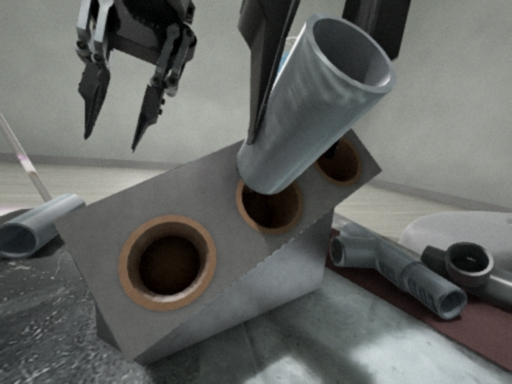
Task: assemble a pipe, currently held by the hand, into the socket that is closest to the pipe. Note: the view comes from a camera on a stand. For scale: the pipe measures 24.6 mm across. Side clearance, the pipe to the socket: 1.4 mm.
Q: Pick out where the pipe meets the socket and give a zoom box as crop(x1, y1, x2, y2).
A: crop(160, 0, 460, 300)
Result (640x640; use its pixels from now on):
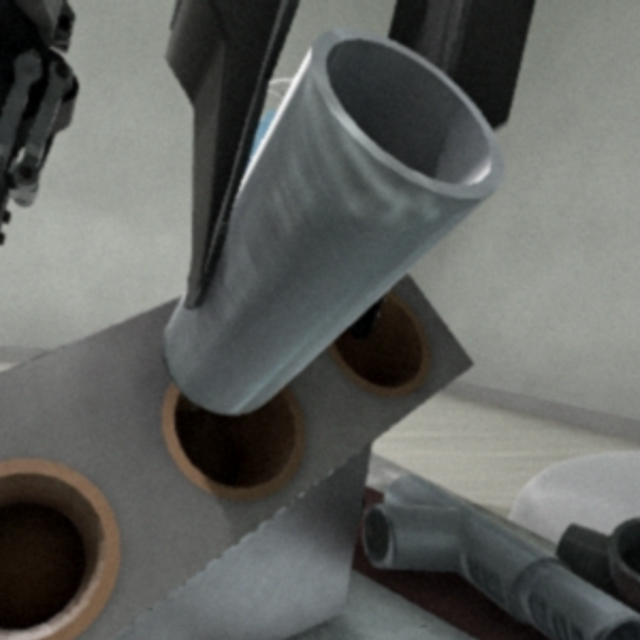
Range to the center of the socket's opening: 10.4 cm
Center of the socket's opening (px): (237, 423)
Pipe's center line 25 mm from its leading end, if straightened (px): (280, 288)
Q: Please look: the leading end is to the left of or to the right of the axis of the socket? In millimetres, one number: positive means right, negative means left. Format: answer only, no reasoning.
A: -6.7
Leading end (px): (221, 357)
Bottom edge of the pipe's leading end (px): (224, 415)
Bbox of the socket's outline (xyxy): [174, 363, 295, 488]
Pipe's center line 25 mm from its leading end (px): (283, 277)
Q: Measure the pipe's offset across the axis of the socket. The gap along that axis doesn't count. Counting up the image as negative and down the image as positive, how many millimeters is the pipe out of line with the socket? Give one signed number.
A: -10.0 mm
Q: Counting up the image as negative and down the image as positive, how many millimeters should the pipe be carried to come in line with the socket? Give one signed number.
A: +10.0 mm
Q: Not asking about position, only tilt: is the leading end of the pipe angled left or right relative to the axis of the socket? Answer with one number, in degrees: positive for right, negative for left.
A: -1.5
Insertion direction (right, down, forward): [-0.32, 0.33, 0.89]
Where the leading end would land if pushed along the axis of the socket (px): (206, 375)
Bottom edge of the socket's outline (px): (238, 488)
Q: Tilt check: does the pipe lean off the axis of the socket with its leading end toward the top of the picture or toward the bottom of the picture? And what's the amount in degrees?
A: 4.9° down
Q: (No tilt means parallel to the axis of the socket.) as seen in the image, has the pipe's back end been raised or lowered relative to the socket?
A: it's been raised.
